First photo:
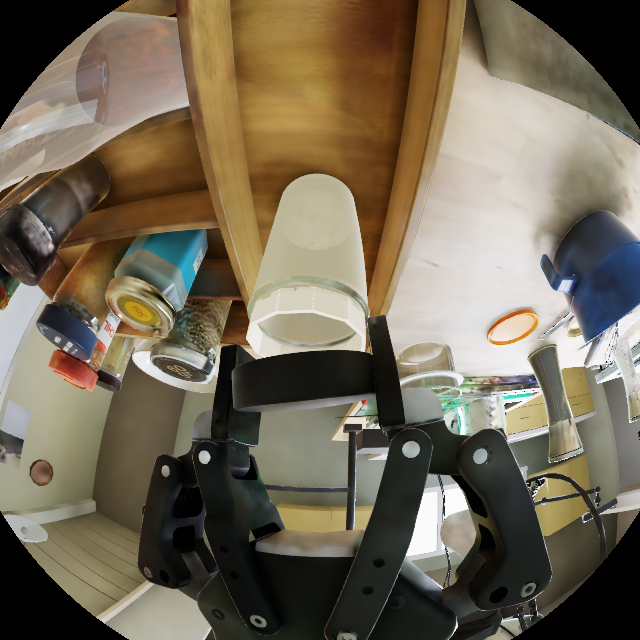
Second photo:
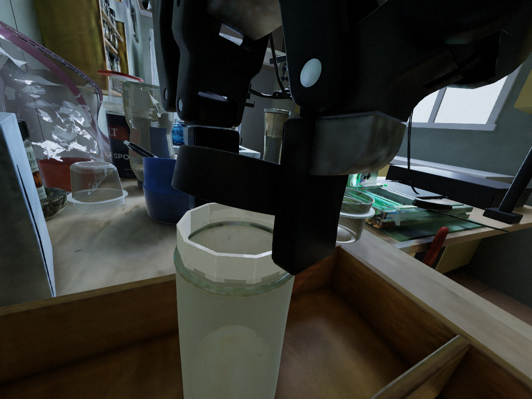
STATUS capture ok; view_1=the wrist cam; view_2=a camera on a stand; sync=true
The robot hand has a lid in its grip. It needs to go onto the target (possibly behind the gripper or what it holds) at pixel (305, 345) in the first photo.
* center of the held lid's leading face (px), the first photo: [303, 369]
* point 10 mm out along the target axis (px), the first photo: [303, 370]
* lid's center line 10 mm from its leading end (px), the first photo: [306, 396]
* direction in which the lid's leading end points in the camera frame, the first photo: [-0.11, -0.92, 0.38]
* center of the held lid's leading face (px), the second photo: [245, 199]
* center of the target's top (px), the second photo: [241, 221]
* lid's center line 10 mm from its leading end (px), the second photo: [251, 173]
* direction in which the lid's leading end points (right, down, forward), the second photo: [-0.23, 0.97, 0.10]
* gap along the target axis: 9 mm
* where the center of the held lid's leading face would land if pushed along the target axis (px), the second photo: [243, 221]
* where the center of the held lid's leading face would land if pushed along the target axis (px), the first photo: [305, 347]

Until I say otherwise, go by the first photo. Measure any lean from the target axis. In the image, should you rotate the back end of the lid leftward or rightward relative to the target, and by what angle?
Leftward, 9.8°

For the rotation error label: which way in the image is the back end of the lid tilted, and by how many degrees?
Right, 9.8°

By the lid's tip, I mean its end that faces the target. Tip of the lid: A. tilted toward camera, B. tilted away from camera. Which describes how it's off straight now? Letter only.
A
